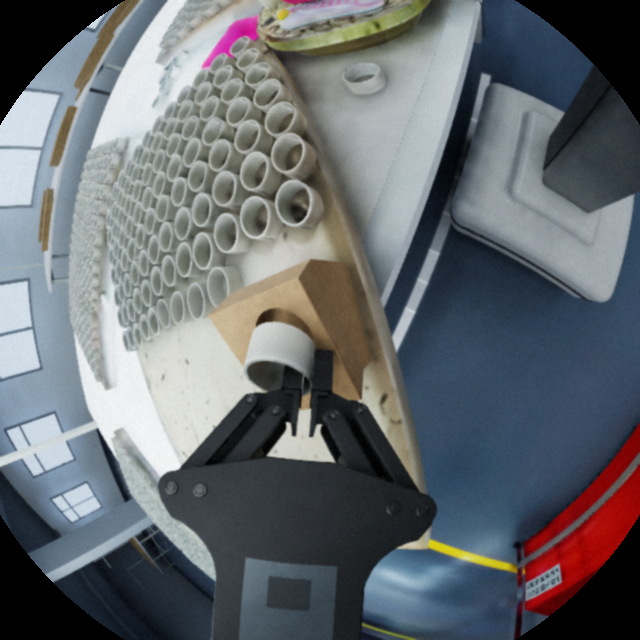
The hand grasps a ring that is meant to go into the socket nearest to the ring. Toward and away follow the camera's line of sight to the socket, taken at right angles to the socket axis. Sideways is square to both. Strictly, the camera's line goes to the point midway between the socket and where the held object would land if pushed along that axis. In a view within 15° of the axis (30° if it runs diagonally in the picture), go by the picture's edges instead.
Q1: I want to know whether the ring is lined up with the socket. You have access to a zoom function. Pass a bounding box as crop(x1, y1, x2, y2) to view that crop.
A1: crop(210, 270, 350, 410)
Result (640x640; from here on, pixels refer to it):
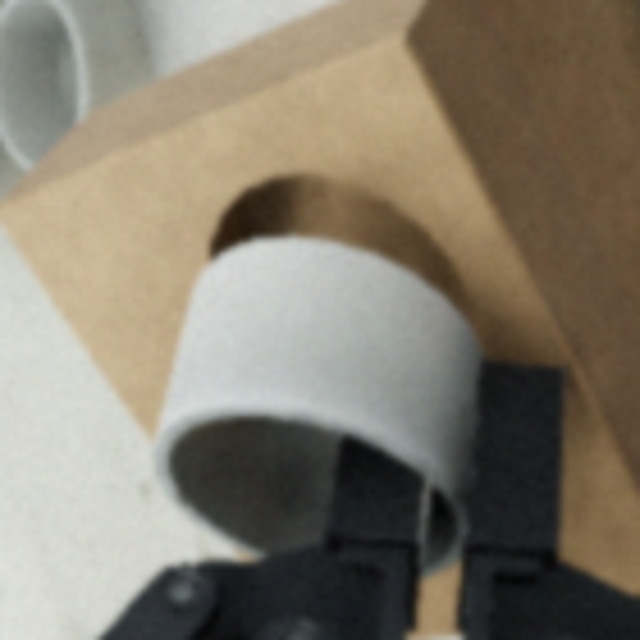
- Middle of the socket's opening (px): [344, 323]
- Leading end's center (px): [340, 347]
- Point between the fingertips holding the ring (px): [459, 386]
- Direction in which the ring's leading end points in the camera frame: [0.05, -0.76, 0.65]
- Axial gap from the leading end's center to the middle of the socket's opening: 5.5 mm
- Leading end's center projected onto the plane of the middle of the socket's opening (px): [355, 315]
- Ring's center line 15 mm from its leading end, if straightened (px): [295, 446]

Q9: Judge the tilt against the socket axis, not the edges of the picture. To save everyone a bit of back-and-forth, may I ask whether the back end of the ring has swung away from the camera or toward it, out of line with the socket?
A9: Away

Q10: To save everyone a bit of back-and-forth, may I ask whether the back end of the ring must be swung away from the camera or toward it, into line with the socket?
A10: Toward

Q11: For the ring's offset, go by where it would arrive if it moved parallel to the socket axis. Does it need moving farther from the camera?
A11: Yes.

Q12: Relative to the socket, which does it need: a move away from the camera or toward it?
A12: away
